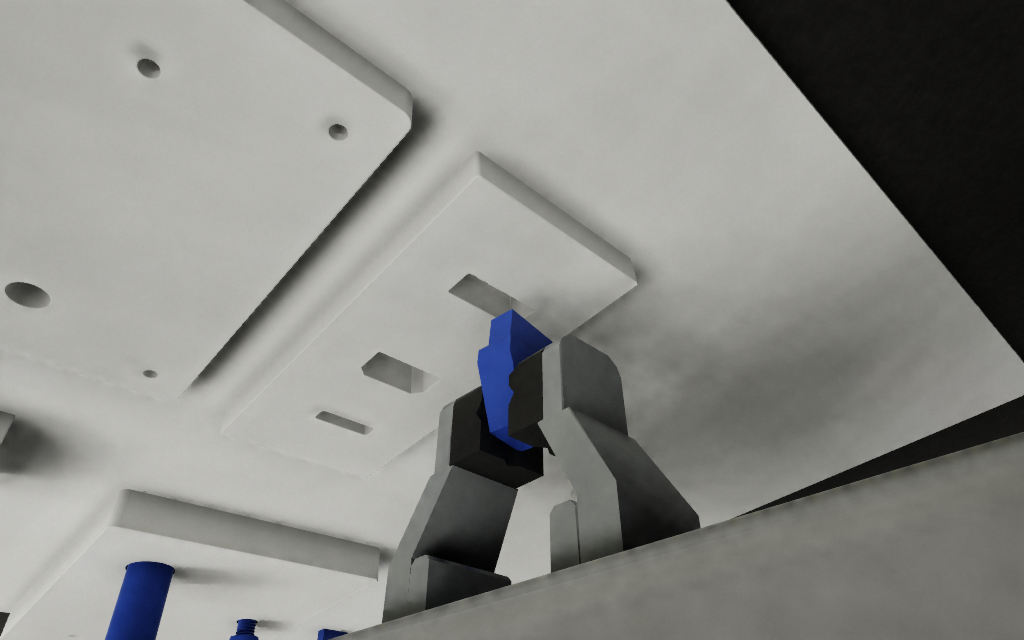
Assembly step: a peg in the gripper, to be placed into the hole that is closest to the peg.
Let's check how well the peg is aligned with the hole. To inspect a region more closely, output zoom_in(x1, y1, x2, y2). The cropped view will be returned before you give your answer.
zoom_in(450, 160, 710, 420)
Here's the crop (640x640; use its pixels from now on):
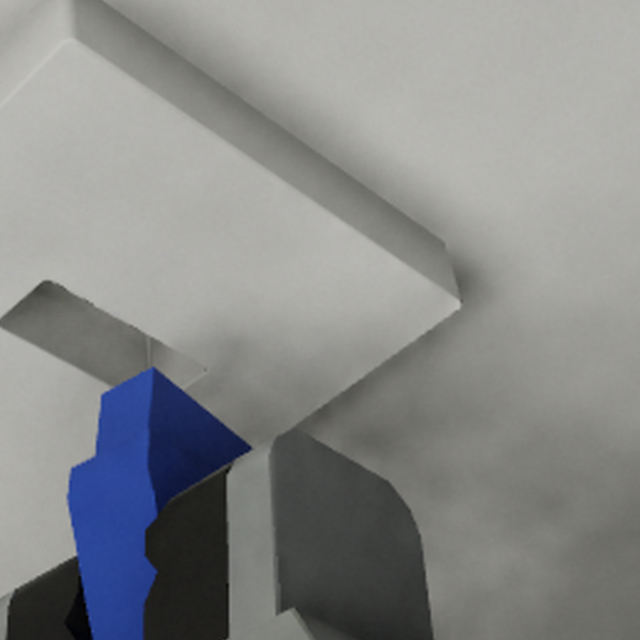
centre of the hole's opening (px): (104, 348)
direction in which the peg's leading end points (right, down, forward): [0.06, -0.76, 0.65]
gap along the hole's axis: 10.6 mm
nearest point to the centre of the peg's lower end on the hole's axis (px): (111, 433)
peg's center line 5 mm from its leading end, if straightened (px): (195, 474)
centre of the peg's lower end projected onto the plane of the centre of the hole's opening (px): (180, 347)
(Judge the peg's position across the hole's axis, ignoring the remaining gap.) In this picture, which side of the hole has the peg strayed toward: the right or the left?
It has strayed toward the right.
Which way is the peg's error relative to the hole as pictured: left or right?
Right
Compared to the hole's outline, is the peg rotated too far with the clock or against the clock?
with
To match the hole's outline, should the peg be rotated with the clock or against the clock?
against
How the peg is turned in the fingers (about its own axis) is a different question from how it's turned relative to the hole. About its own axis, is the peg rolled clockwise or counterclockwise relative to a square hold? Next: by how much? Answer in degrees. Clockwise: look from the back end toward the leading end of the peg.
clockwise, 6 degrees
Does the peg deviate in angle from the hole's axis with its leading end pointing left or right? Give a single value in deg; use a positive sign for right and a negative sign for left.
8
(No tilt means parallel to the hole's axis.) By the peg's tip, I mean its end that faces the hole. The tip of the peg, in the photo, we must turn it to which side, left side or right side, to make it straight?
left
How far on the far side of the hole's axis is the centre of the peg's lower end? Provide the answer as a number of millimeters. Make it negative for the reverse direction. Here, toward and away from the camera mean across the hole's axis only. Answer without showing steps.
1.0
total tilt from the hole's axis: 8 degrees
